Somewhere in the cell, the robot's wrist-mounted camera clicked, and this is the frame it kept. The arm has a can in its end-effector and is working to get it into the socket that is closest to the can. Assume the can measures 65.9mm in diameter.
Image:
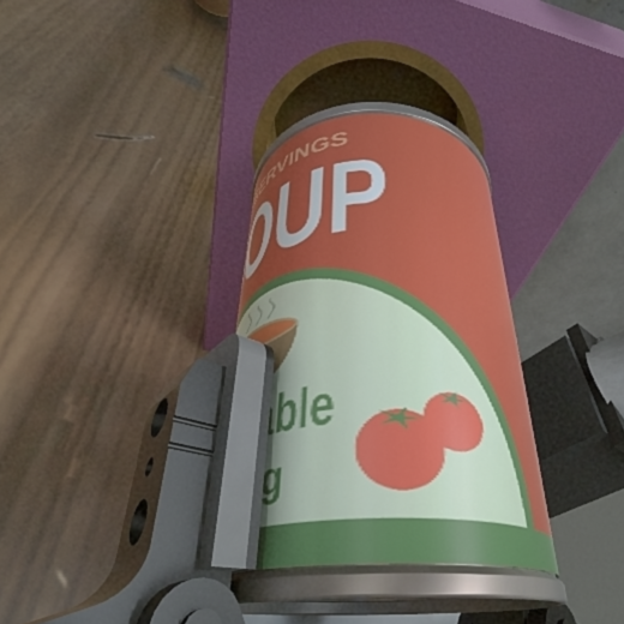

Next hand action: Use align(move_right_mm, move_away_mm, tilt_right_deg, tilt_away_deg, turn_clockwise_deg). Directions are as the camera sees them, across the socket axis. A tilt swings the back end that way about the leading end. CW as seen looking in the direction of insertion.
align(-0.2, 4.9, 2, -13, 0)
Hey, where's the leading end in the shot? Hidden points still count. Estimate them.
(371, 206)
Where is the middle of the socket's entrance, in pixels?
(368, 168)
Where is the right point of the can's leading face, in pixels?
(489, 201)
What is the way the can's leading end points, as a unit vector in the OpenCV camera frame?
[-0.01, -0.87, 0.49]
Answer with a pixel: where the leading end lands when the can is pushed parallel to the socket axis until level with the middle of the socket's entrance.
(368, 153)
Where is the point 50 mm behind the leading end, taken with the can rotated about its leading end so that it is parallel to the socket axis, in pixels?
(379, 333)
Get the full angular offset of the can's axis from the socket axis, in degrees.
13°
